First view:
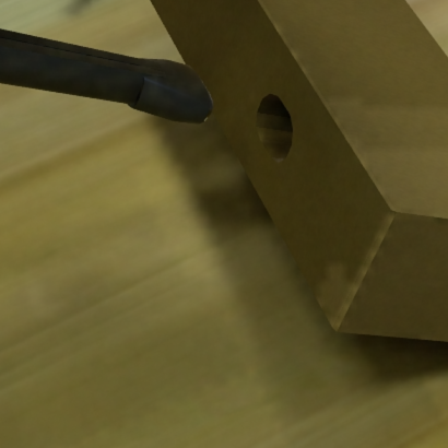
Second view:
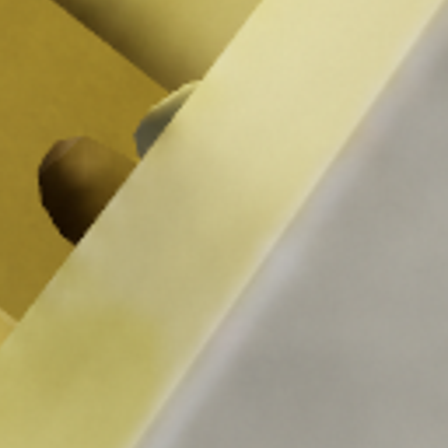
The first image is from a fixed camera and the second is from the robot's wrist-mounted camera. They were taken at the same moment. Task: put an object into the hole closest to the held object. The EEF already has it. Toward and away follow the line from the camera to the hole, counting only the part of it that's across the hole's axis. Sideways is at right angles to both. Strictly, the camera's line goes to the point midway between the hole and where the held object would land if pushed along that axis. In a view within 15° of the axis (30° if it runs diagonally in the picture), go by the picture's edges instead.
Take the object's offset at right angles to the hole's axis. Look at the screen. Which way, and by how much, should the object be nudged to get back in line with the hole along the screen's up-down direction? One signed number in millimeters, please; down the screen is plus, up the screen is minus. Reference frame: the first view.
+3 mm
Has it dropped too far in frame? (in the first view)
No
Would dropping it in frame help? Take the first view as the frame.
Yes
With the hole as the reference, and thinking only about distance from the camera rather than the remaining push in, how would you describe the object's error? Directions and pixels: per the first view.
Closer to the camera than the target
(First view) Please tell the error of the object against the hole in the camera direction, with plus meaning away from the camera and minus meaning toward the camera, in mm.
-1 mm
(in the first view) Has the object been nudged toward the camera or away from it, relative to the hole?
Toward it
